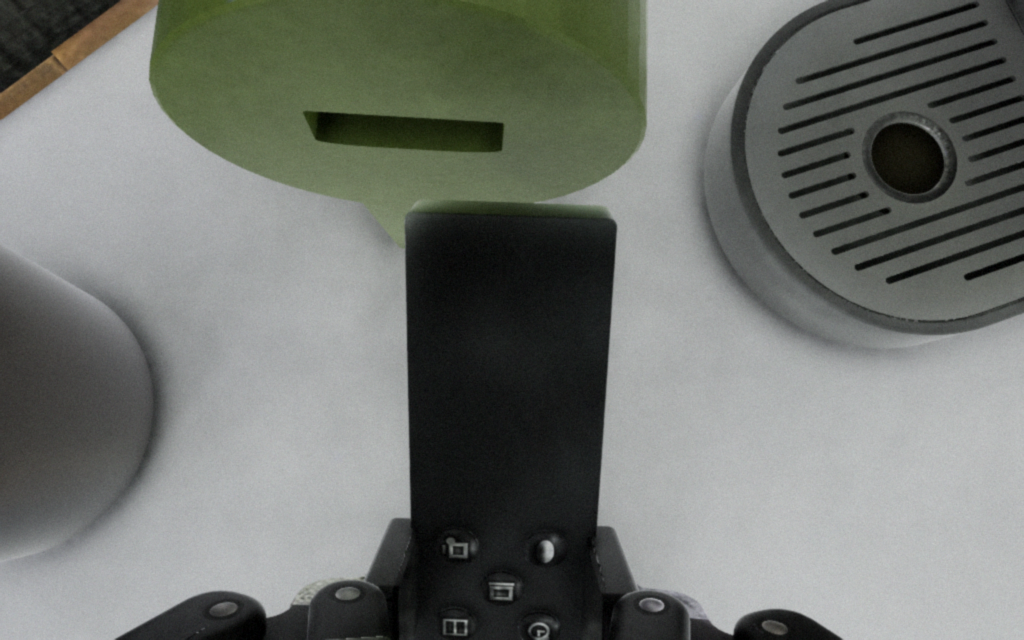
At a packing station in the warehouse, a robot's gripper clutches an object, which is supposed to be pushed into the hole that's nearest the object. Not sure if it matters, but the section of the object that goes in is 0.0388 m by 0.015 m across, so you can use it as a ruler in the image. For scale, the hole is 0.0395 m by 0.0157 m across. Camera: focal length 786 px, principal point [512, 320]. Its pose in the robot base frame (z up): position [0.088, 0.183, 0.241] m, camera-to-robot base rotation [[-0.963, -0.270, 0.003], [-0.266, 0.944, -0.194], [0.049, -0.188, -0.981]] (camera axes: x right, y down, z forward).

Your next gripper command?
Tilt the object's rear end 3° left and 30° closer to the camera, pivoting on its leading end. Roll it 3° clockwise, as seen from its rear end. Shift the object 21.4 mm left and 11.2 mm farther from the camera. Then push it straight in.
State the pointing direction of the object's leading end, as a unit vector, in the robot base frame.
[0.23, -0.83, 0.50]
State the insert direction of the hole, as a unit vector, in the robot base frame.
[0.23, -0.97, 0.00]
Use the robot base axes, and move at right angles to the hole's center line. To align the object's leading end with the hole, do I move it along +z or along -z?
-z
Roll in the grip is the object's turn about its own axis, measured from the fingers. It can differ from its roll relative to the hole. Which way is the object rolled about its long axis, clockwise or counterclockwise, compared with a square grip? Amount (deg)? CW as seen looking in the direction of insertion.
Counterclockwise, 1°
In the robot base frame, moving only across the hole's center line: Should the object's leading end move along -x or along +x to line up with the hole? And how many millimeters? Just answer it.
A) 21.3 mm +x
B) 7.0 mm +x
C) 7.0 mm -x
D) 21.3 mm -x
A
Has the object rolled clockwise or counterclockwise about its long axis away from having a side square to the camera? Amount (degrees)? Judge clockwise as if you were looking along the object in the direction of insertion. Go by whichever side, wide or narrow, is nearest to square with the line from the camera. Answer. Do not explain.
Counterclockwise, 1°
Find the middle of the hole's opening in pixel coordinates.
[406, 133]
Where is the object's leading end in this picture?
[511, 207]
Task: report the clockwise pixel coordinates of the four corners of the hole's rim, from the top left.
[301, 110], [504, 122], [501, 154], [317, 143]
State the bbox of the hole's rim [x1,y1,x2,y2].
[301, 110, 504, 154]
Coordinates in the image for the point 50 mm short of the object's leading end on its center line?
[505, 443]
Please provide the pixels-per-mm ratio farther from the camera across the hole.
2.0
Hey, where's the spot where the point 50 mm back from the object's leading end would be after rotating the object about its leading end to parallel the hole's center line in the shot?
[499, 476]
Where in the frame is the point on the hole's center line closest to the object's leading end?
[400, 218]
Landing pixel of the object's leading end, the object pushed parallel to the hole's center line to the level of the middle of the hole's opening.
[515, 118]
